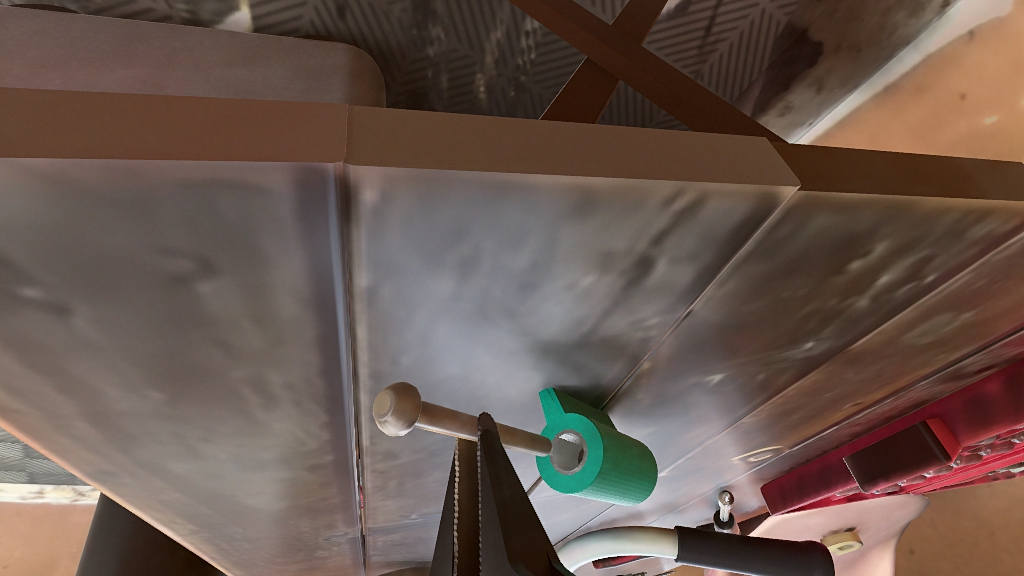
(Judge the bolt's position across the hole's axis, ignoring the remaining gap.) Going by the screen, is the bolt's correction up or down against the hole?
The correction is up on the screen.
